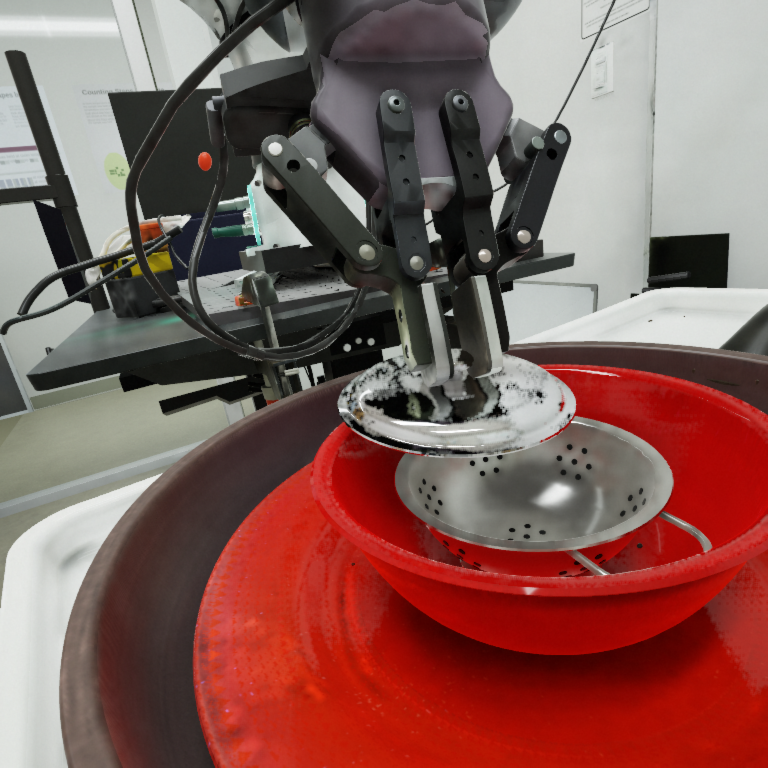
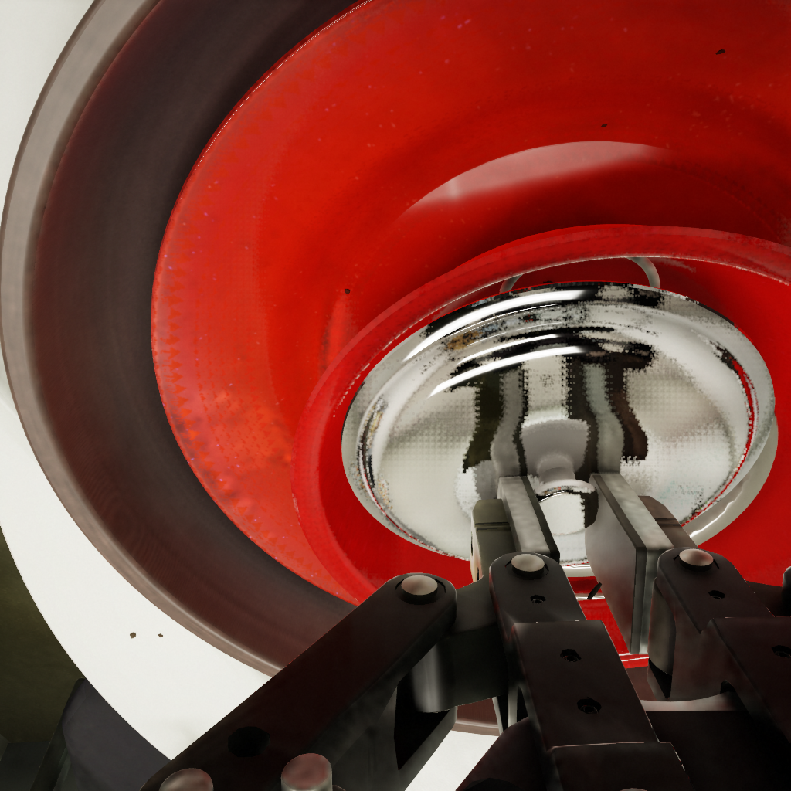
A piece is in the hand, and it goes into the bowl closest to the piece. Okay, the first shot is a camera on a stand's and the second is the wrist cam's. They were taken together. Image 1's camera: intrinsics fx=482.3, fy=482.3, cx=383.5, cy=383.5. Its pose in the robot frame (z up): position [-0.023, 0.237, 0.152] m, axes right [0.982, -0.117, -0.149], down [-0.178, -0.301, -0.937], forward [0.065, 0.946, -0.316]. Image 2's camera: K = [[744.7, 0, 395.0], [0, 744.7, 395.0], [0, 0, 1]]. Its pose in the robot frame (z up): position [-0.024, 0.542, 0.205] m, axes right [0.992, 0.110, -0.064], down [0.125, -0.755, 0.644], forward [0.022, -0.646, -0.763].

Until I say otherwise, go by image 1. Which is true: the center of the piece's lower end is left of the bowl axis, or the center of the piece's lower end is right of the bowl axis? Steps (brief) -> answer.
Leading end at [452, 396], bowl at [524, 432]
Gap along the axis ≈ 8.8 mm
Pushed straight in, it lands at [455, 415]
Its miss has a component of 67.3 px left
Scale that way ≈ 2.54 px/mm
Offset = 67.3 / 2.54 = 26.5 mm
Answer: Left

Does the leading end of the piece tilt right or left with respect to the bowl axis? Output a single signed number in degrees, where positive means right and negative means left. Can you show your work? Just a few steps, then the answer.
Leading end at [452, 396]
10 mm back along its center line: [452, 374]
If it were straight, that would be at [450, 374]
The difference has a component of 2.5 px right
At about 2.43 px/mm, that's 2.5 / 2.43 = 1.0 mm
Its back end leans asin(1.0 / 10) = 6° that way, so its leading end points left
Answer: -6

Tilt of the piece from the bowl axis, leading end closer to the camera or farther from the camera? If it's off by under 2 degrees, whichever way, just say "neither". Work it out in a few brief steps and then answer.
If it were straight, the piece would be seen about 69° from end-on
It's seen about 65° from end-on
Its back end leans 69 - 65 = 4° closer to the camera, so its leading end points farther from the camera
Answer: Farther

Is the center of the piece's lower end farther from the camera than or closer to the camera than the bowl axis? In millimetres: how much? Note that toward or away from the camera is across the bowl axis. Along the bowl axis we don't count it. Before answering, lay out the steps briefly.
Image 1: leading end at [452, 396], bowl at [524, 432]
Image 2: leading end at [550, 448], bowl at [595, 507]
Let g be the gap along the axis, d the offset away from image 1's camera, and s the offset to the right in image 1
s ≈ -26.5 mm
In image 1 it looks 16.0 mm out along the axis: 0.9 g + 0.43 d + 0.03 s = 16.0
In image 2 it looks -14.7 mm out along the axis: 0.76 g - 0.51 d + 0.41 s = -14.7
Solving: g = 8.8 mm, d = 20.6 mm
Answer: Farther, 20.6 mm
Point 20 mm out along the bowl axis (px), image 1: [521, 382]
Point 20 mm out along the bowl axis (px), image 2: [607, 569]
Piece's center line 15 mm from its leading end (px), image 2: [561, 501]
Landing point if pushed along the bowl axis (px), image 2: [547, 423]

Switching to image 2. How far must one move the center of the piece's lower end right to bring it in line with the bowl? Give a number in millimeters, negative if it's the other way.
8.4
